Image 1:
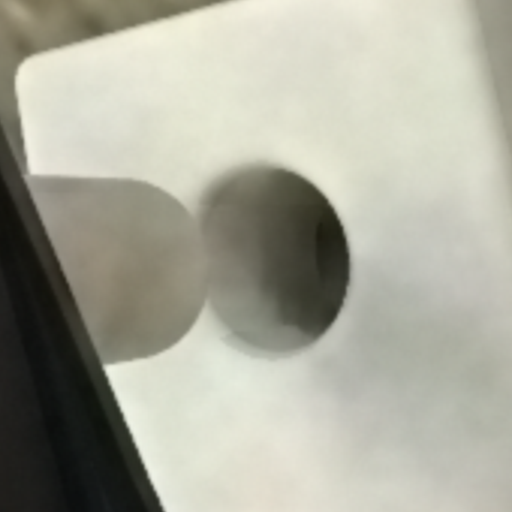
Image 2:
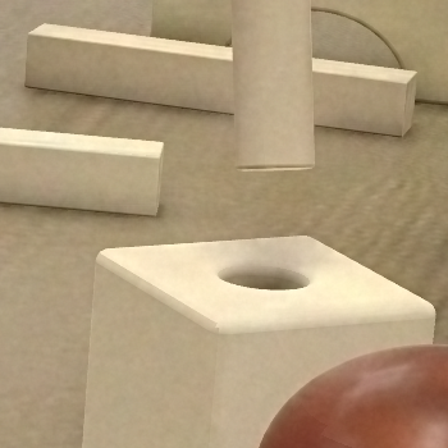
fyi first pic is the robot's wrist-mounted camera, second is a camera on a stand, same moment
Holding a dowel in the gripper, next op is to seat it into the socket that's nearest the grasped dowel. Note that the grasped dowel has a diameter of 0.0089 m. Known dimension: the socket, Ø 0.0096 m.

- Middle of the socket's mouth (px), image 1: (260, 259)
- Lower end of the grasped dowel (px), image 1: (126, 268)
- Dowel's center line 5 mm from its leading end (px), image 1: (95, 270)
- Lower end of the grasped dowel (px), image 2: (275, 169)
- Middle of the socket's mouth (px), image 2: (264, 274)
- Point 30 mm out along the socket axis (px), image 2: (287, 13)
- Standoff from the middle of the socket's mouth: 12.3 mm
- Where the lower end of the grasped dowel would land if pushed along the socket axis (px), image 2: (265, 275)
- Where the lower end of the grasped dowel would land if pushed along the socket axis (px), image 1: (256, 261)
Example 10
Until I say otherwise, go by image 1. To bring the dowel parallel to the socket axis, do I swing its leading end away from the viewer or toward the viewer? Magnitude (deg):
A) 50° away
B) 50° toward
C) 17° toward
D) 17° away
C
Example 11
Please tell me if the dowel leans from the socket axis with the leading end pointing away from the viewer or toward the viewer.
Away
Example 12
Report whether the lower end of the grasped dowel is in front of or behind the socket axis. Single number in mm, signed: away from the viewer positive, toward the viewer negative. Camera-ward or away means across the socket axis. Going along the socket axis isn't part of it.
0.3
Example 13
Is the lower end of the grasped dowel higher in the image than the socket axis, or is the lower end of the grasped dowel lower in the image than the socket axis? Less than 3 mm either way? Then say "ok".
ok
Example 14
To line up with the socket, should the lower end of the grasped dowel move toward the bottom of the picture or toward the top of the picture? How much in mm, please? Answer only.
Up, 0.1 mm
